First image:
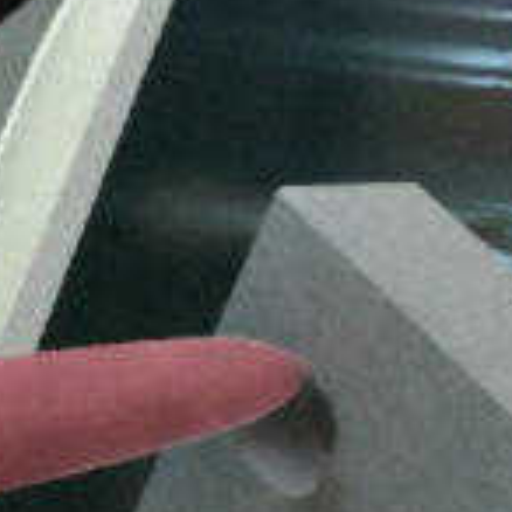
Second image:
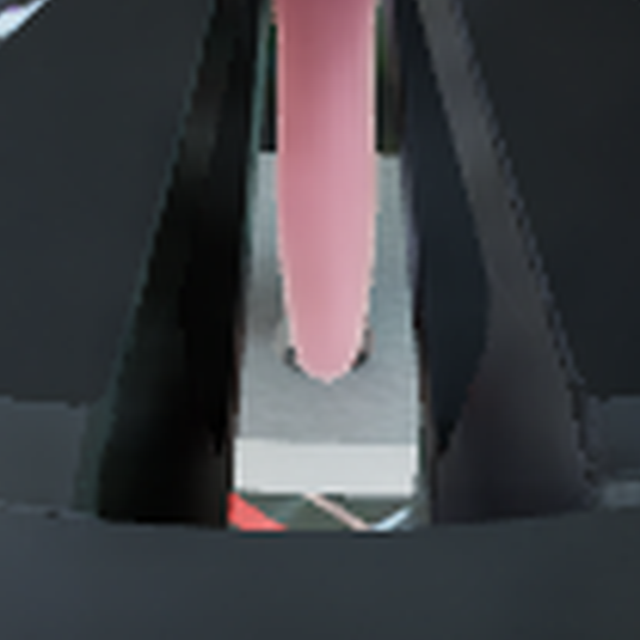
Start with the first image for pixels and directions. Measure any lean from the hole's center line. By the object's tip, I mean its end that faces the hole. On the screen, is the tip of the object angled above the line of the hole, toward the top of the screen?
Yes
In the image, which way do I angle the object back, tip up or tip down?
Tip down
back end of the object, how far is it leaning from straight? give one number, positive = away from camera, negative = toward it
+2°
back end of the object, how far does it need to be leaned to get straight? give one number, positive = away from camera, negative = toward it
-2°
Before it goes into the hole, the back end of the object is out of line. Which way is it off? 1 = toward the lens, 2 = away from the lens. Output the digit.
2
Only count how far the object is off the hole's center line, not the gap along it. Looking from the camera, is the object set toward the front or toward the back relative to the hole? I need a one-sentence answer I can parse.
It is set toward the front.
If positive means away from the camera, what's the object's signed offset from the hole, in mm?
-4 mm
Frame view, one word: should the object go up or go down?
down
